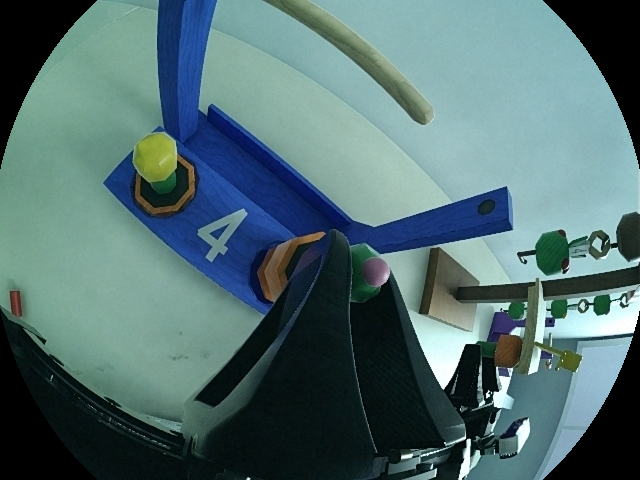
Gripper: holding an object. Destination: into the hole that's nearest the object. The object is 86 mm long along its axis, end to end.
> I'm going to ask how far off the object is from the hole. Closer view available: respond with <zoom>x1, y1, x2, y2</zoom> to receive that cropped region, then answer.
<zoom>220, 160, 420, 360</zoom>
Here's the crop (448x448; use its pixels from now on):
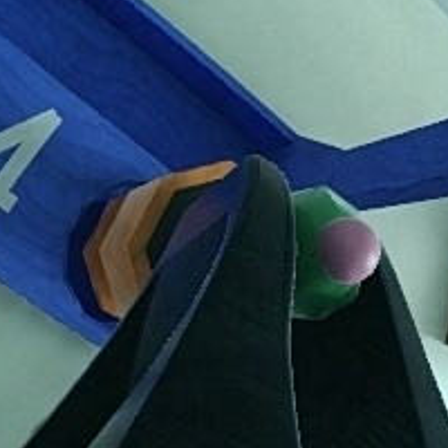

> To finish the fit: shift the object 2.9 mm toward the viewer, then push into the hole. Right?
Yes. It's already straight, so go ahead.

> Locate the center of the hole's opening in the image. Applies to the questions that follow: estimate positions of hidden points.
[142, 261]

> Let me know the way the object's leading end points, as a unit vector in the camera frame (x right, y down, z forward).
[-0.47, 0.16, 0.87]

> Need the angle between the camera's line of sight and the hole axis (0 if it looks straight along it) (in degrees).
19.1°

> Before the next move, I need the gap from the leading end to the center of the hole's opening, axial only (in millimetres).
3.2 mm

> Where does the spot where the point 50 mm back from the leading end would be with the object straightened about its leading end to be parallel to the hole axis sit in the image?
[243, 256]

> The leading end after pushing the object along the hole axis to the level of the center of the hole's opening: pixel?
[151, 260]

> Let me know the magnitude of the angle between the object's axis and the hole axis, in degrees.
0.3°
